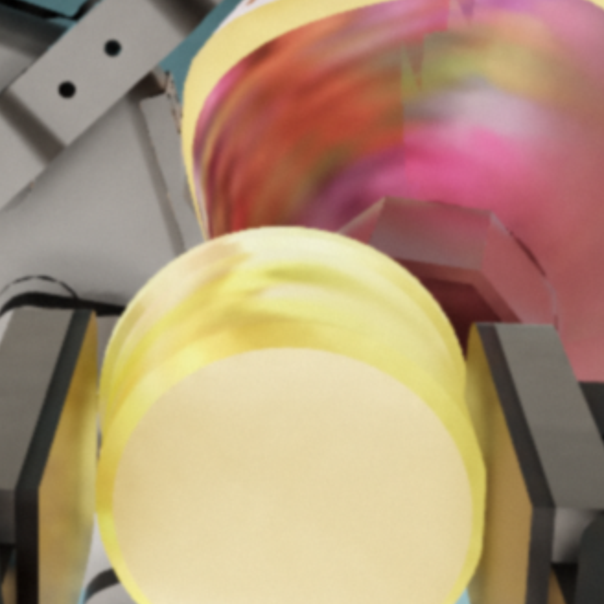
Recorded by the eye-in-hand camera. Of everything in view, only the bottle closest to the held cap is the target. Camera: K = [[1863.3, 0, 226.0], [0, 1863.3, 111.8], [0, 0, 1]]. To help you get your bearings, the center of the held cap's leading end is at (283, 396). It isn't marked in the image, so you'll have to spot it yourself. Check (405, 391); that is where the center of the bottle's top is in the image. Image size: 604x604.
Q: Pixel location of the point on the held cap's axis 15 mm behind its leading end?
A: (284, 468)
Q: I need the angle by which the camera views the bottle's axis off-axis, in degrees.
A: 23.2°
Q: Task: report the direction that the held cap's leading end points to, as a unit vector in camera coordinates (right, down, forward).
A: [0.02, -0.25, 0.97]
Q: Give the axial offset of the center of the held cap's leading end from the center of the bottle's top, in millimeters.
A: 6.4 mm
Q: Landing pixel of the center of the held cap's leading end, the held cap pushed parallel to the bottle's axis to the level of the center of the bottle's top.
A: (294, 369)
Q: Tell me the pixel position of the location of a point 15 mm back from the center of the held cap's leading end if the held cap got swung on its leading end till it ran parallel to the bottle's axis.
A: (255, 466)
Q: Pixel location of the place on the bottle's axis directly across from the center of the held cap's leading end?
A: (398, 419)
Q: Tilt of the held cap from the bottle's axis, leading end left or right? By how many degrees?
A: Left, 9.0°
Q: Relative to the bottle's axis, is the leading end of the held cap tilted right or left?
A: Left
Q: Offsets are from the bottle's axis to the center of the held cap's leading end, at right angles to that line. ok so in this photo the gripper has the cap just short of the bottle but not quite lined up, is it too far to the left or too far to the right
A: too far to the left
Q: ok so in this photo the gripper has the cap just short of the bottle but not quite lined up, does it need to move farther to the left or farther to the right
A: farther to the right
